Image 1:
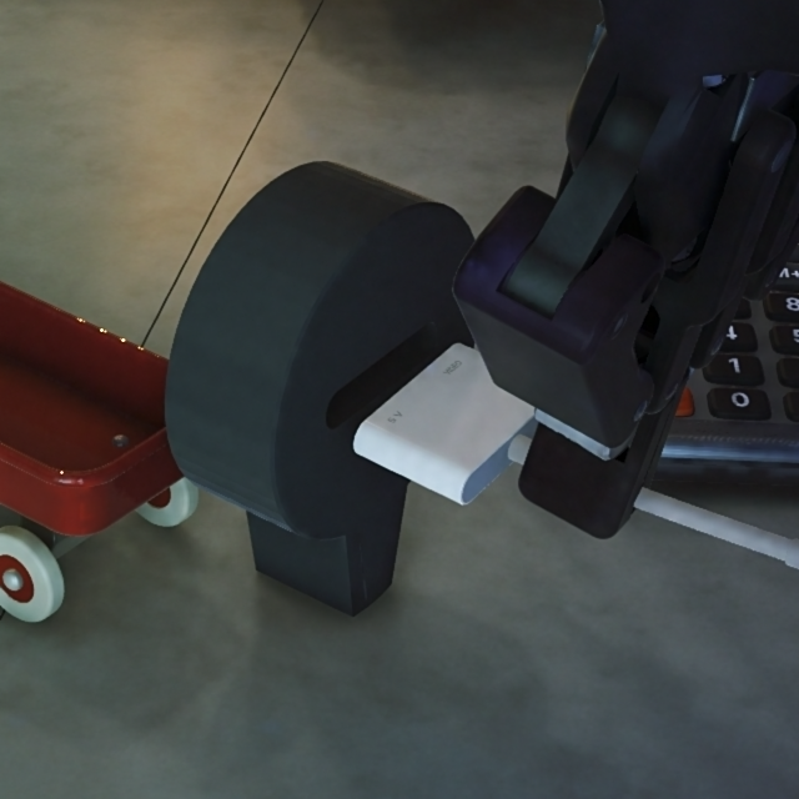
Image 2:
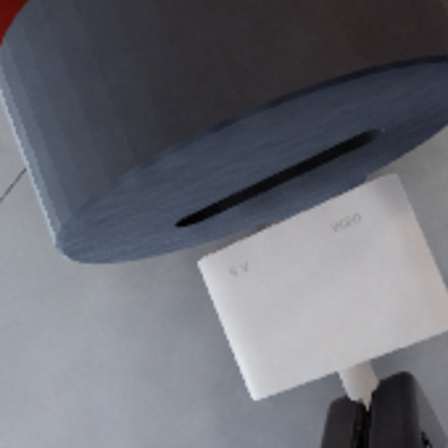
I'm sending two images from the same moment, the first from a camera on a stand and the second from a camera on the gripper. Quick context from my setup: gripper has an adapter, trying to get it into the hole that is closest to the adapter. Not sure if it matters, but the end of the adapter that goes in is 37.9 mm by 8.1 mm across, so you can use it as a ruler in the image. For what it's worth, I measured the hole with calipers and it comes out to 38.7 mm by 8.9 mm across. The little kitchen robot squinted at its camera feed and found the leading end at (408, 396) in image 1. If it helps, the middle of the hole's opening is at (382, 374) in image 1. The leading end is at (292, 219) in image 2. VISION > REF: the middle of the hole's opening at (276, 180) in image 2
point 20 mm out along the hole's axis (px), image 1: (463, 409)
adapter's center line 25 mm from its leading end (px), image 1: (510, 444)
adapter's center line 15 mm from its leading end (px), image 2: (326, 301)
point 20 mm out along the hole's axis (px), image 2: (321, 291)
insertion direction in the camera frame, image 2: [-0.38, -0.92, 0.11]
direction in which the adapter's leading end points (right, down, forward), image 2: [-0.38, -0.92, 0.08]
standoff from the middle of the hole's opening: 6.9 mm
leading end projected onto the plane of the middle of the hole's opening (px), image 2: (277, 183)
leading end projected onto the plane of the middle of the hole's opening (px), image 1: (381, 385)
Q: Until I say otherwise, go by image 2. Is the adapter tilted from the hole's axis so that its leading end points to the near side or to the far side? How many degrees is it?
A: near side, 2°
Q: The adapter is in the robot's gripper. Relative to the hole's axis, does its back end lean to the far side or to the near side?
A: far side
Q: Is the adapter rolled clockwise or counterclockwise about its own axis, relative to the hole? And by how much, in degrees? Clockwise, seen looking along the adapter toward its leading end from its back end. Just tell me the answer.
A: counterclockwise, 4°
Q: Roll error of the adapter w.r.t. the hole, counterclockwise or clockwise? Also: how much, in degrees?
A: counterclockwise, 4°
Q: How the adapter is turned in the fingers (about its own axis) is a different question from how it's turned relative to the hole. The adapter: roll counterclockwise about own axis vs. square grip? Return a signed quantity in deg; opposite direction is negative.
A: 3
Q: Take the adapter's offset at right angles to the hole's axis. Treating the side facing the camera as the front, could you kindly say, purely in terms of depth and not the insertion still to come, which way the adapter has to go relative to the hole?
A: Toward the front
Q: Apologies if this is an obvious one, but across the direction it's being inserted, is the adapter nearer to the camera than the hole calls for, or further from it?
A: further
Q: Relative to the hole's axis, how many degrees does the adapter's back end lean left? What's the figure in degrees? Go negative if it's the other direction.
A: 0
